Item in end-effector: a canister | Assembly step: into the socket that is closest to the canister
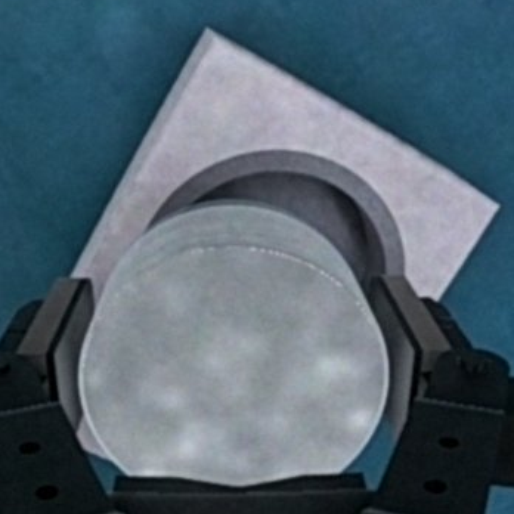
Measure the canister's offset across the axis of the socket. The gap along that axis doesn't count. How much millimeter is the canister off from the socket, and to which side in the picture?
11.5 mm to the left
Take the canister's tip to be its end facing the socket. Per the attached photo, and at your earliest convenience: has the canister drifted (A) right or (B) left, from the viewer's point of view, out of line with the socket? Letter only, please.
B
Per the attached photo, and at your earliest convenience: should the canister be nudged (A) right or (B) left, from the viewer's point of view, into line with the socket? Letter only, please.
A
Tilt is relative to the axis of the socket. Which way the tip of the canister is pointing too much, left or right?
It points too much to the right.
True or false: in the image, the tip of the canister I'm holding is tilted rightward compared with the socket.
True
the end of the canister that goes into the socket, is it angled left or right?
right
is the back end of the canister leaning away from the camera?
no
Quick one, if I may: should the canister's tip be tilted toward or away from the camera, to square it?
Toward
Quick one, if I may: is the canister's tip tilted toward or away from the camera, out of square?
Away
